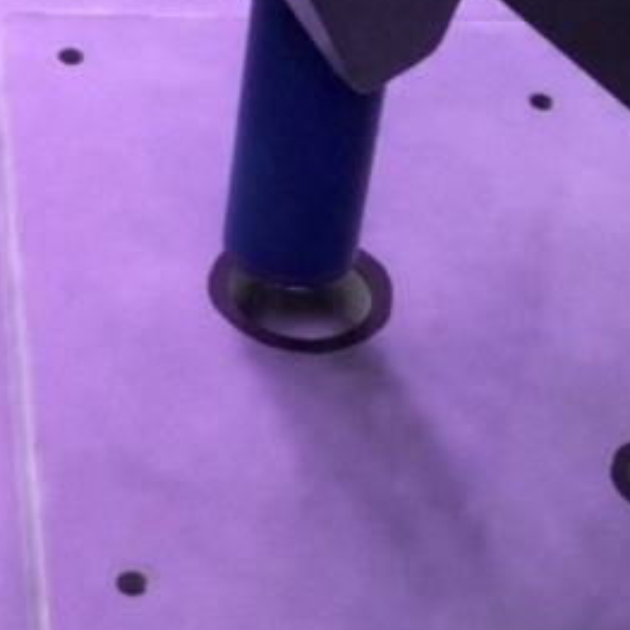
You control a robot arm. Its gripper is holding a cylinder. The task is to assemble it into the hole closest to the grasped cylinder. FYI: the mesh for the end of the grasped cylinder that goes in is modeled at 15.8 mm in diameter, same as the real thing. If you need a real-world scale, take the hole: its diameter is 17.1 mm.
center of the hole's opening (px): (300, 289)
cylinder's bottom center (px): (289, 246)
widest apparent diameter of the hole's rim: 145 px
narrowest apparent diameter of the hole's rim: 95 px
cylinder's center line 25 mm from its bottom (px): (316, 70)
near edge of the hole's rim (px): (293, 338)
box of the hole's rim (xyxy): [228, 241, 372, 338]
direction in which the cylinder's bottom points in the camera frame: [-0.15, 0.70, 0.70]
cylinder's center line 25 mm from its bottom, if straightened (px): (314, 71)
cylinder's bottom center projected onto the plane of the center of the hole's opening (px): (282, 296)
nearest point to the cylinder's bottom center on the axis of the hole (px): (308, 240)
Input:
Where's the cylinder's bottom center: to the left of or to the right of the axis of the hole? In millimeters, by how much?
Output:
left, 2 mm
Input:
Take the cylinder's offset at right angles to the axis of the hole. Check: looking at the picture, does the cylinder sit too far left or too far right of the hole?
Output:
Too far left
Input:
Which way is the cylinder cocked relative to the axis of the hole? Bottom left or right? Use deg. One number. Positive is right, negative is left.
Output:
0
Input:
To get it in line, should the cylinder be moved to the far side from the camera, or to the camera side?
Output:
To the far side from the camera, 2 mm.
